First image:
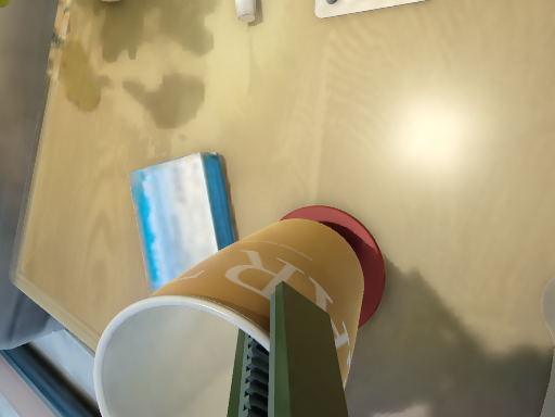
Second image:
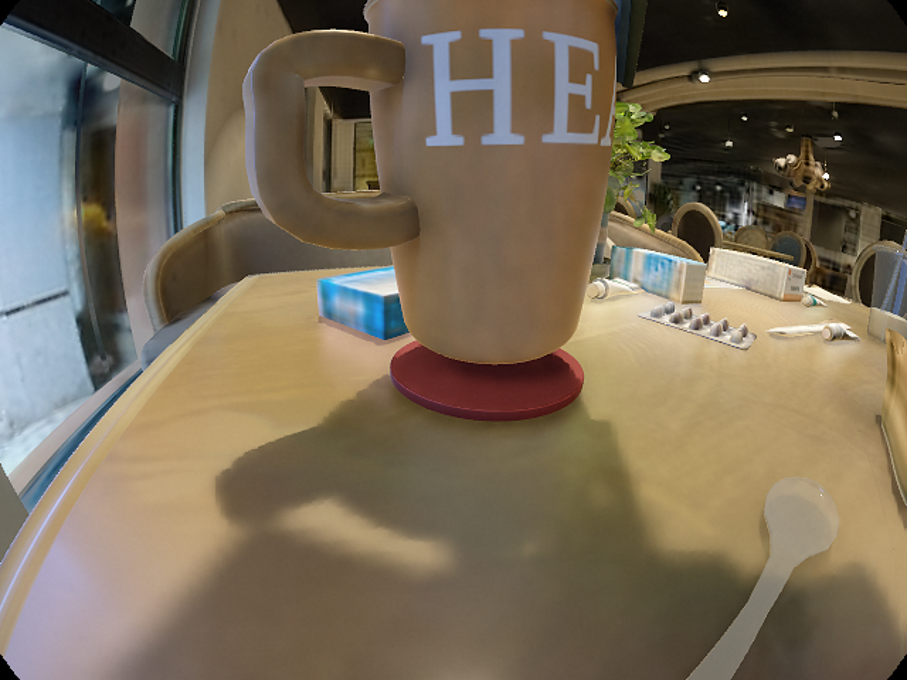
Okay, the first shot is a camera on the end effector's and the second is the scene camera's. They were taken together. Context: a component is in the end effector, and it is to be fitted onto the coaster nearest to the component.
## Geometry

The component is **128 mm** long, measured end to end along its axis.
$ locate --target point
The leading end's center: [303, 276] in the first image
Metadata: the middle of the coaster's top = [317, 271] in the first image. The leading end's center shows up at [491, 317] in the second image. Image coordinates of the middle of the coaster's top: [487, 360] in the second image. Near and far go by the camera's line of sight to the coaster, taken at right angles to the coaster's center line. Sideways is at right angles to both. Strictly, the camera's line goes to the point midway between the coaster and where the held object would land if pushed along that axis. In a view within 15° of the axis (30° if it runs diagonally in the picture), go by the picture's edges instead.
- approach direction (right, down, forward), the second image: [-0.03, 0.94, 0.34]
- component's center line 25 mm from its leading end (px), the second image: [492, 263]
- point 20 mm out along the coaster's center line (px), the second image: [490, 318]
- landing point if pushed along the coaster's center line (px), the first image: [316, 269]

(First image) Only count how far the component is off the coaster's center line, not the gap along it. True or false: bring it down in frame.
True

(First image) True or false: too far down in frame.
False
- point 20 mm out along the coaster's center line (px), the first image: [304, 278]
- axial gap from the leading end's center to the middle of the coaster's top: 20.2 mm
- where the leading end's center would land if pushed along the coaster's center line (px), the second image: [488, 359]

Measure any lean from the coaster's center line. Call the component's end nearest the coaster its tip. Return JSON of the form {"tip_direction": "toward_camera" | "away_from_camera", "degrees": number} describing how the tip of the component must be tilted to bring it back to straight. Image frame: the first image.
{"tip_direction": "toward_camera", "degrees": 2}

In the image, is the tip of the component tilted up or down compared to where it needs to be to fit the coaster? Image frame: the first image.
up

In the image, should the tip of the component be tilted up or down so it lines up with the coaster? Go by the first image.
down
